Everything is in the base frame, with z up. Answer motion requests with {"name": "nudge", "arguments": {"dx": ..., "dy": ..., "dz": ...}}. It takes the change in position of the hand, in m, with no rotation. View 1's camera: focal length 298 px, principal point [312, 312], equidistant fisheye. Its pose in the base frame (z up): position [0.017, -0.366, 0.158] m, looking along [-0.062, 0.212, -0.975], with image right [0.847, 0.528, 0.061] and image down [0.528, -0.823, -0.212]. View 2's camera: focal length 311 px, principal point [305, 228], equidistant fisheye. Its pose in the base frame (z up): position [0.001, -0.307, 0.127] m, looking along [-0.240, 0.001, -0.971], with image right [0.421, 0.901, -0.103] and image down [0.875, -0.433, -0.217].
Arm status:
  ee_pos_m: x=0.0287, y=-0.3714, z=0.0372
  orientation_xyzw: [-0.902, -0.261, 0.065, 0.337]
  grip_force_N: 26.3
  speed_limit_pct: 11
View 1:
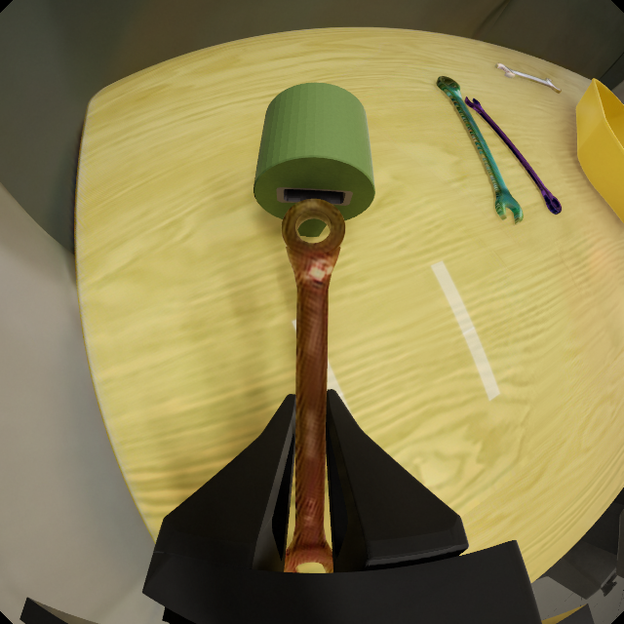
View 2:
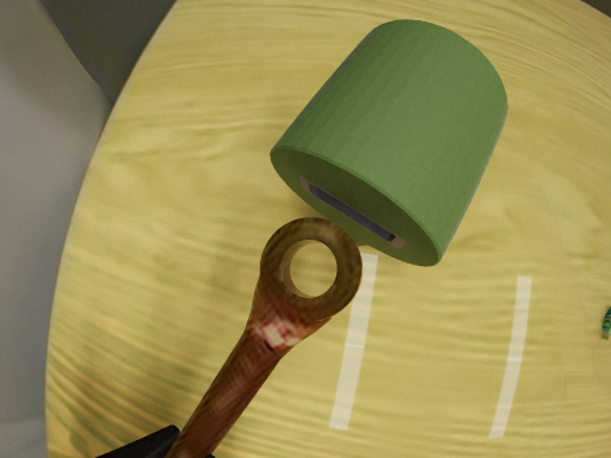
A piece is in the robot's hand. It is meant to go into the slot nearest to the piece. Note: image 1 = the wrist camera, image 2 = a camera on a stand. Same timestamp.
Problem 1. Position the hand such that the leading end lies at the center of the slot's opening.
{"name": "nudge", "arguments": {"dx": -0.0026, "dy": 0.0051, "dz": -0.0038}}
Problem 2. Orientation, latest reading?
[-0.902, -0.261, 0.065, 0.337]
